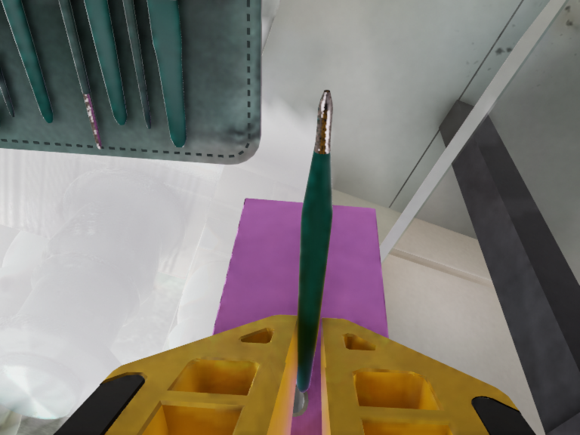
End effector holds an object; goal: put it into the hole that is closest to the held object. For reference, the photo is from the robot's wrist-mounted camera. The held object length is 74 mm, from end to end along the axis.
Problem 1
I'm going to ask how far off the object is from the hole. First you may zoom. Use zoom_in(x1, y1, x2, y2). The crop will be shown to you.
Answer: zoom_in(190, 255, 370, 435)
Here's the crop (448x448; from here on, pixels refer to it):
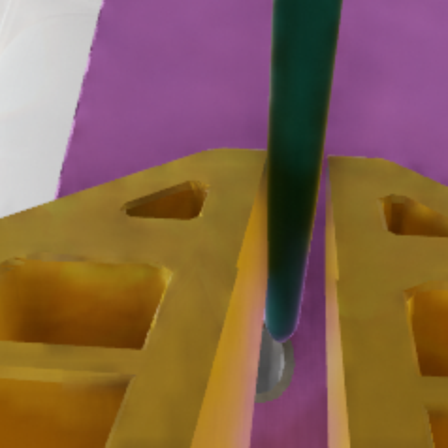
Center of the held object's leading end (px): x=280, y=335
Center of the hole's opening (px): x=239, y=357
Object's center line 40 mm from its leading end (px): x=305, y=38
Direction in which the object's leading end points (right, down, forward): [-0.03, 0.76, 0.65]
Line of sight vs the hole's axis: 30 deg
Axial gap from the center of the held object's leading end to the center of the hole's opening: 8.1 mm
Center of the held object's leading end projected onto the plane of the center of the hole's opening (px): x=275, y=381
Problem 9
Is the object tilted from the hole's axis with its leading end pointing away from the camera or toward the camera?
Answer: Away
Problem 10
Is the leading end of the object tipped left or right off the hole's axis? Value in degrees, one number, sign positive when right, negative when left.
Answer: 1
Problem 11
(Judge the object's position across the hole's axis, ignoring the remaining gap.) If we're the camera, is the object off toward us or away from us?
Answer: toward us
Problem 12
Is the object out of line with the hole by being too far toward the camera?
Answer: Yes
